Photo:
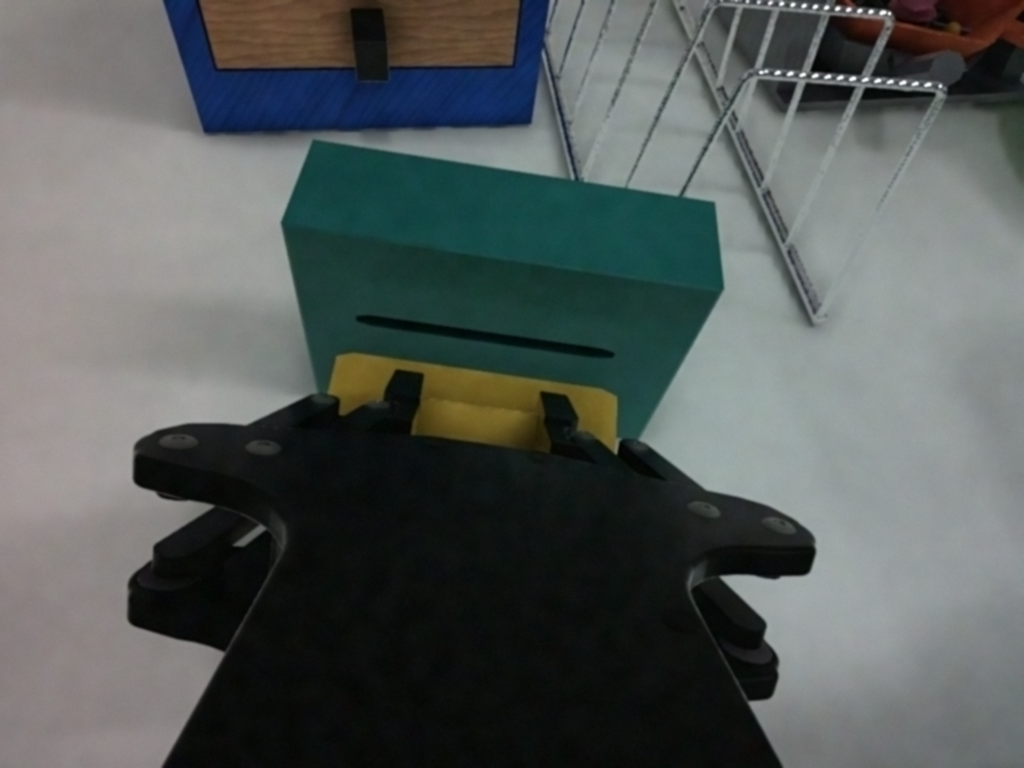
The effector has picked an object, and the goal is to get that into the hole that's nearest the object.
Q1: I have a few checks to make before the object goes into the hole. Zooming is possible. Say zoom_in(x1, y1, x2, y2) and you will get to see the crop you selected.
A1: zoom_in(230, 150, 790, 710)
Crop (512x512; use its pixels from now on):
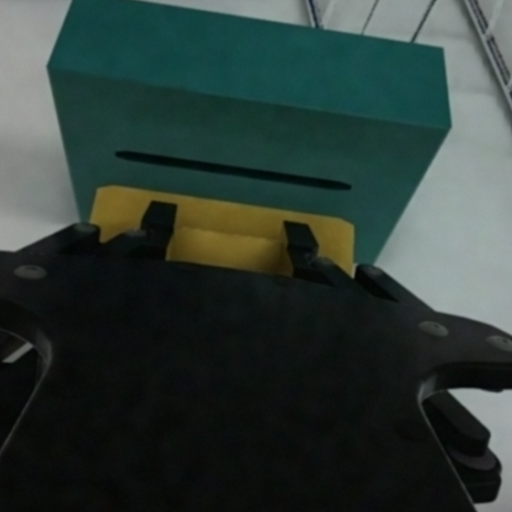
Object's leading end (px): (228,205)
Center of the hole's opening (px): (234,171)
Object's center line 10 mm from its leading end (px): (224,237)
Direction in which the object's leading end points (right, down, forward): [0.09, -0.88, 0.46]
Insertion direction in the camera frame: [0.09, -0.83, 0.55]
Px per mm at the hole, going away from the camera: 2.0
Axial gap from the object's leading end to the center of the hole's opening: 18 mm
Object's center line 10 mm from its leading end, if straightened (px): (223,235)
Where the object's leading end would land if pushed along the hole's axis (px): (234,155)

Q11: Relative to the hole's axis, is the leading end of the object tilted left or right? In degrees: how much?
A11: Left, 1 degree

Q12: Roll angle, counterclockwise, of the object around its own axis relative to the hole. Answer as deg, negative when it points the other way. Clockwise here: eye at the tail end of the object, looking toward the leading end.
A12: -2

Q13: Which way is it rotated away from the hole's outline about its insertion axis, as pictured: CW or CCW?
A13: CW

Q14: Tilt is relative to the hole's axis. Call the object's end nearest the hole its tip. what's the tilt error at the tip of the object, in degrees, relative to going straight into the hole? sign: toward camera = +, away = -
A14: +6°

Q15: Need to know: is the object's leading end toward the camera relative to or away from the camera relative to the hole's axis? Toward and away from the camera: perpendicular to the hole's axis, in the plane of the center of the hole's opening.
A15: Toward

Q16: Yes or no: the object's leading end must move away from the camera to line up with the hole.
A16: Yes
